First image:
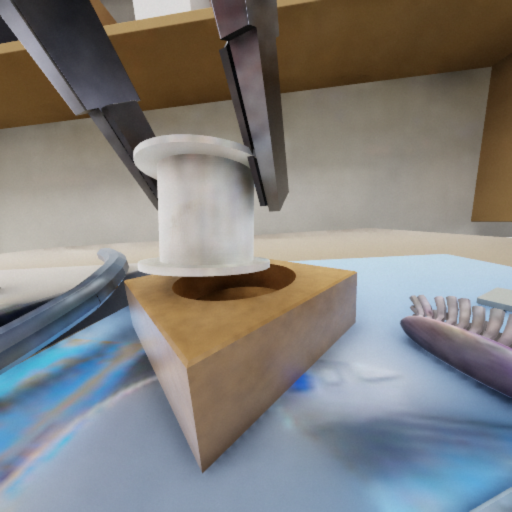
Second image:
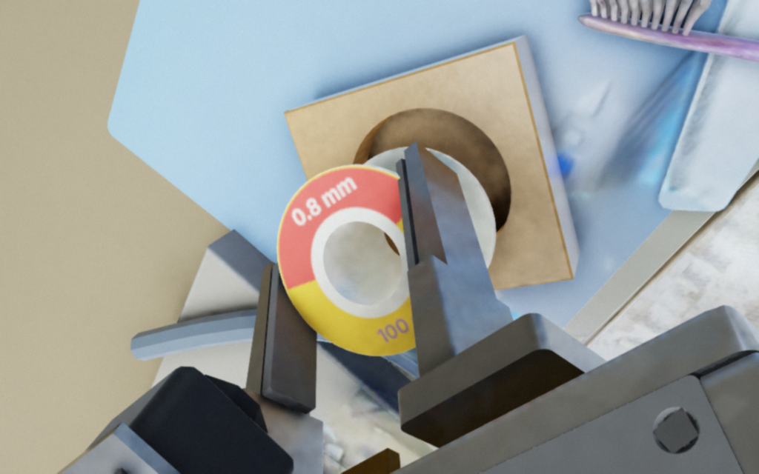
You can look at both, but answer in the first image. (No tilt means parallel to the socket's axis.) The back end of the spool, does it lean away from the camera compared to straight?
Yes
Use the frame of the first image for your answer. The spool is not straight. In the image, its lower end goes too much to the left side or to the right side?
left
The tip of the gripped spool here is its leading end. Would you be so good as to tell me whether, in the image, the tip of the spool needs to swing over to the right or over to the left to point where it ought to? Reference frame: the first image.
It needs to swing 5° over to the right.
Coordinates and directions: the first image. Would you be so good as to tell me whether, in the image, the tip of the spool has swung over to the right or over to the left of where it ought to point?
It has swung 5° over to the left.
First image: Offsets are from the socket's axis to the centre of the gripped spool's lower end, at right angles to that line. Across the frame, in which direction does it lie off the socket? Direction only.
left
